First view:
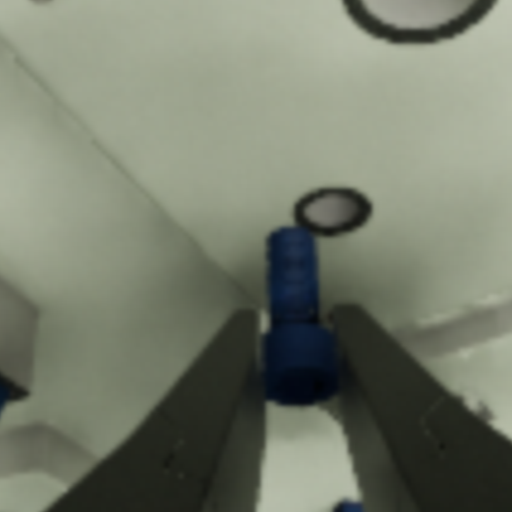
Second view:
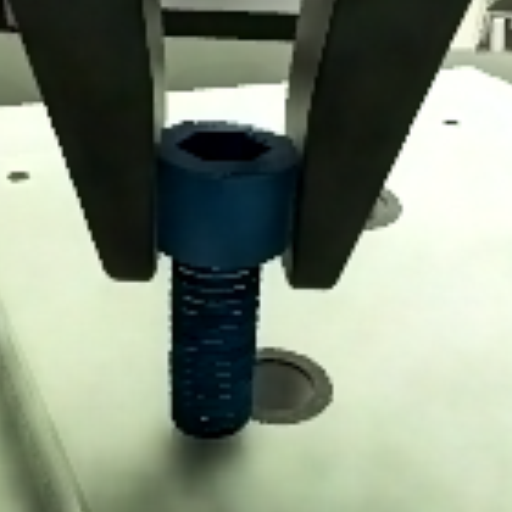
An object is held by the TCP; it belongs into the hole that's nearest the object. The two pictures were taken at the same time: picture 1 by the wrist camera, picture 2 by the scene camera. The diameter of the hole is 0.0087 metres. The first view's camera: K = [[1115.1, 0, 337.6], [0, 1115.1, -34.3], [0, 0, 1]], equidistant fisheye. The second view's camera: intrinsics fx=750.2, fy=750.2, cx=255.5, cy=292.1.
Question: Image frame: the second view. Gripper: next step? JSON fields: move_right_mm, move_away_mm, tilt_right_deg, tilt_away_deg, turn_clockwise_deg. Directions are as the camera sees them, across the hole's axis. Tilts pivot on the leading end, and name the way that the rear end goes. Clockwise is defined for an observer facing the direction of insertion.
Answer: {"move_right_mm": 6.4, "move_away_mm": 6.7, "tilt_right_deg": 0, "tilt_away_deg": -1, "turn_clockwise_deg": 0}
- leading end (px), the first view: (291, 240)
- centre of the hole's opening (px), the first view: (332, 212)
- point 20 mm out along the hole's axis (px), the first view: (341, 313)
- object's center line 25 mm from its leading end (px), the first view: (299, 367)
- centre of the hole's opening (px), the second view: (274, 383)
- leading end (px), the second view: (210, 414)
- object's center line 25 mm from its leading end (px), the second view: (224, 189)
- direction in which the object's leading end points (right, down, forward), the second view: [-0.08, 0.85, 0.53]
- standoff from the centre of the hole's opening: 0.7 mm
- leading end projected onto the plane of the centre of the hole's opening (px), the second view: (210, 419)
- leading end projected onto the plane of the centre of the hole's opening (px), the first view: (291, 237)

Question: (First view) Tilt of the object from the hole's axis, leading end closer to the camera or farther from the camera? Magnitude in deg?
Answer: farther, 1 degree
